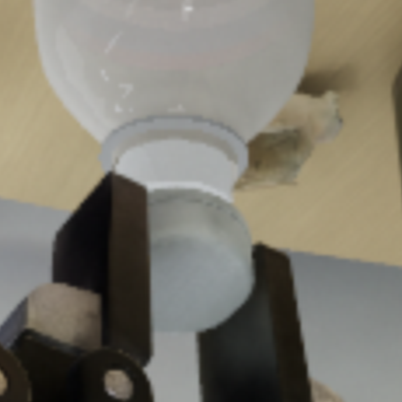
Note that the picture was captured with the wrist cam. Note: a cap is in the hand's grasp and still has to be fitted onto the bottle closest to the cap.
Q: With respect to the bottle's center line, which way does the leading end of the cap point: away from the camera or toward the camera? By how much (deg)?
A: Away, 19°

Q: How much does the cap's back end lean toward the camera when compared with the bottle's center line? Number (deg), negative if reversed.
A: 19

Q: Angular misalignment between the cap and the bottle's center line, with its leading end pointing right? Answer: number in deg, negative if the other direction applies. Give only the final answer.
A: -2

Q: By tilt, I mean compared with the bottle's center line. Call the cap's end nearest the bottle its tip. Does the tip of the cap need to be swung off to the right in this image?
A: Yes.
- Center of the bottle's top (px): [174, 210]
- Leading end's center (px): [174, 242]
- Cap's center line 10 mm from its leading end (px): [177, 282]
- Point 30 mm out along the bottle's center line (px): [177, 361]
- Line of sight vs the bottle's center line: 62°
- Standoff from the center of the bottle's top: 7.0 mm
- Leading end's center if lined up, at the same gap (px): [174, 243]
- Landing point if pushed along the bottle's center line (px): [174, 209]
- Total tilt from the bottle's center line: 19°
